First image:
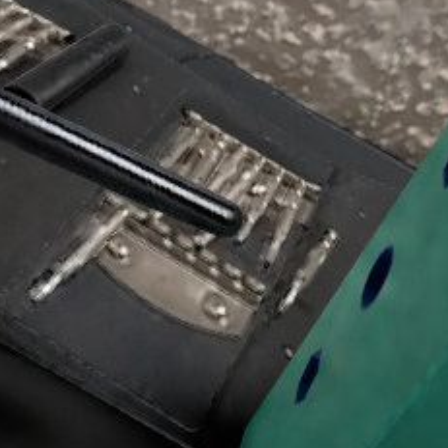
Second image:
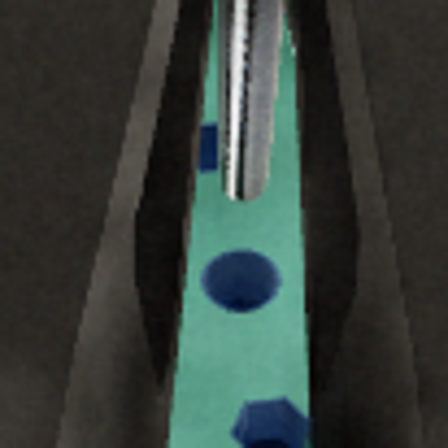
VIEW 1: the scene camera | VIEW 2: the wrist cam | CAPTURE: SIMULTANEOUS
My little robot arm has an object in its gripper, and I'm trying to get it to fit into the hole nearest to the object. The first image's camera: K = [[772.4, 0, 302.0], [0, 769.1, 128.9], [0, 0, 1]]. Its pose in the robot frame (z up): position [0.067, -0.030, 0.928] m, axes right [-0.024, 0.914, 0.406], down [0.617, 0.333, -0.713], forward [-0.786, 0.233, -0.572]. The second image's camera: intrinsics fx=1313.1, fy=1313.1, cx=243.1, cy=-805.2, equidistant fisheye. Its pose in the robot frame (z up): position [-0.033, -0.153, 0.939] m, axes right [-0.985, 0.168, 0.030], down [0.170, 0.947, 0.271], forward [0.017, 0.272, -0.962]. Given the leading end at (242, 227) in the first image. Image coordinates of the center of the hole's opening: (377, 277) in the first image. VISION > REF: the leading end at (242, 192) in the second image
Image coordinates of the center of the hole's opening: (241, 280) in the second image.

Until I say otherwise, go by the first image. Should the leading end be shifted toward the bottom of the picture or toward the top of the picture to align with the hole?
up

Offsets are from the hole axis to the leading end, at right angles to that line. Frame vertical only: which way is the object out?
Toward the bottom

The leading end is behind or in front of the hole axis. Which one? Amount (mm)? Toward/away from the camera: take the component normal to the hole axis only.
2 mm behind

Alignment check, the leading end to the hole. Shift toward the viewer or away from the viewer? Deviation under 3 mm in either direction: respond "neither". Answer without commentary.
neither

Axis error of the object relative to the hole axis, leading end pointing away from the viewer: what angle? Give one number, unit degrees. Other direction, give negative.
-1

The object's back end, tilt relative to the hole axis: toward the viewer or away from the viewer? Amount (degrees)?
1 deg away
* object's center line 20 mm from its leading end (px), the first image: (114, 167)
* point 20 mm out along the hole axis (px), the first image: (251, 217)
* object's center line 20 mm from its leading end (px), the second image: (246, 103)
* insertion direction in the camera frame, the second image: [-0.01, 0.96, 0.27]
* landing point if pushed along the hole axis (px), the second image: (240, 265)
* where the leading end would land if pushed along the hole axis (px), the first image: (369, 287)
